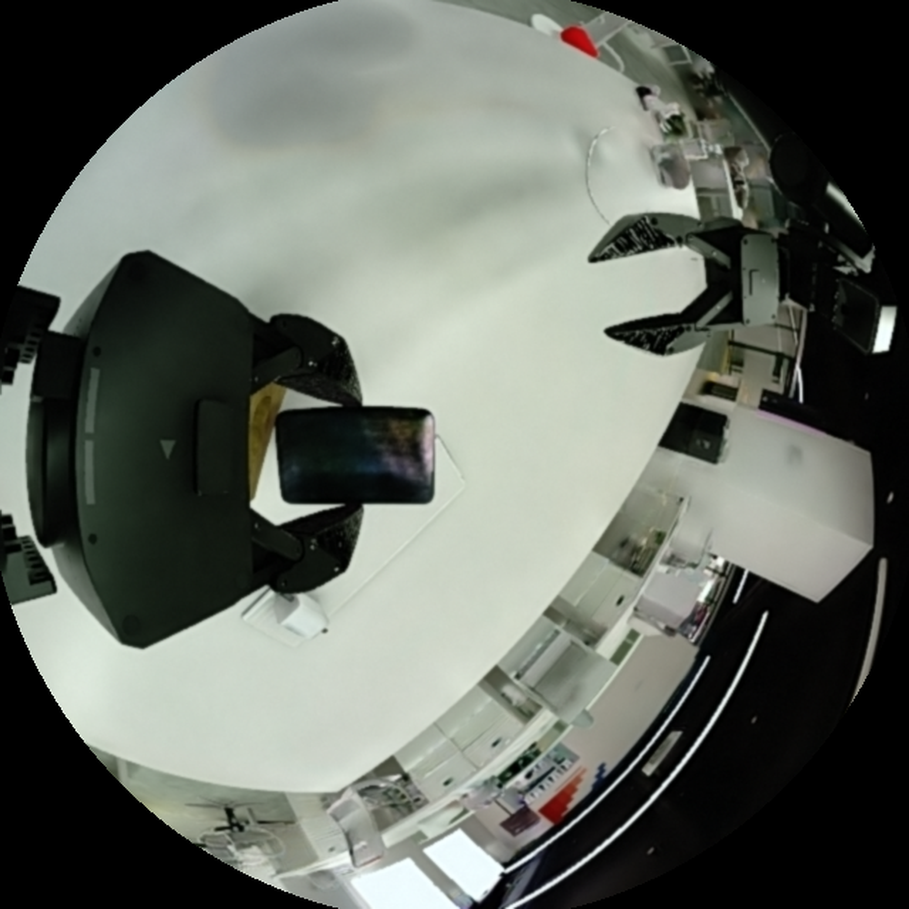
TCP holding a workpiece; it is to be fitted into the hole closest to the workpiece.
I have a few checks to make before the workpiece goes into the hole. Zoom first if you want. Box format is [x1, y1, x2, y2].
[200, 260, 560, 620]
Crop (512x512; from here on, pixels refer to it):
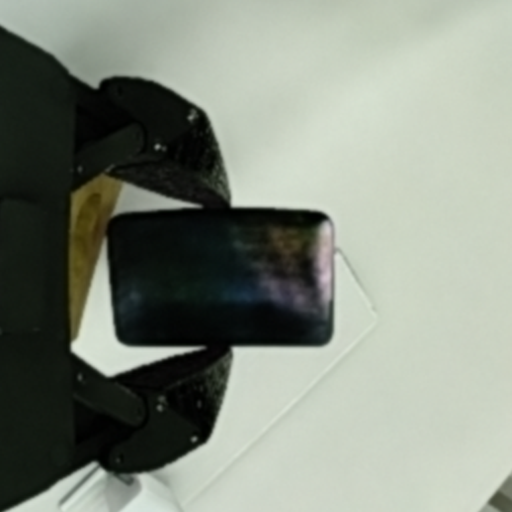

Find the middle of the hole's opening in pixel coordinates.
(72, 266)

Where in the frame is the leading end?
(111, 278)

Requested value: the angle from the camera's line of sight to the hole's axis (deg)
71.5°

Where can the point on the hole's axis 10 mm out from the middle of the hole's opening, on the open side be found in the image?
(92, 274)

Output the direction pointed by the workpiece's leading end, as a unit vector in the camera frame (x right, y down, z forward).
[-0.99, 0.00, -0.13]

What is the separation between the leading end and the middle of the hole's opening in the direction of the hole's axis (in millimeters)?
15.3 mm

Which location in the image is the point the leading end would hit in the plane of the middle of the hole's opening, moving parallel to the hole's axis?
(83, 267)

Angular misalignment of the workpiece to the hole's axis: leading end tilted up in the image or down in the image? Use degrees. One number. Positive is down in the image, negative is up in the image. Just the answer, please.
18.8

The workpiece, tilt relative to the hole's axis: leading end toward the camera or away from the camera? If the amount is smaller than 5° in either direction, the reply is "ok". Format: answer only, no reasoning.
Away

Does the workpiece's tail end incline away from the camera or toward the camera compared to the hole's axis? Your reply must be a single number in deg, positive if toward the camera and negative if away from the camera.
11.9

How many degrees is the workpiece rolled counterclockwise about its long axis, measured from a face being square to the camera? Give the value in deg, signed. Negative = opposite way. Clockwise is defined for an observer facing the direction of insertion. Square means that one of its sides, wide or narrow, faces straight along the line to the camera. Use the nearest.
10.1

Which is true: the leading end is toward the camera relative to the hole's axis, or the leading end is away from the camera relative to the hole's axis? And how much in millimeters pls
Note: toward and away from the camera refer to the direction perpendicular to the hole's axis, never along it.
Hard to tell from this view: somewhere between 5.0 mm away and 17.0 mm away. I'd look again from closer, or from another side.

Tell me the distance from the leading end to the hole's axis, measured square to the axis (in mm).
15.4 mm
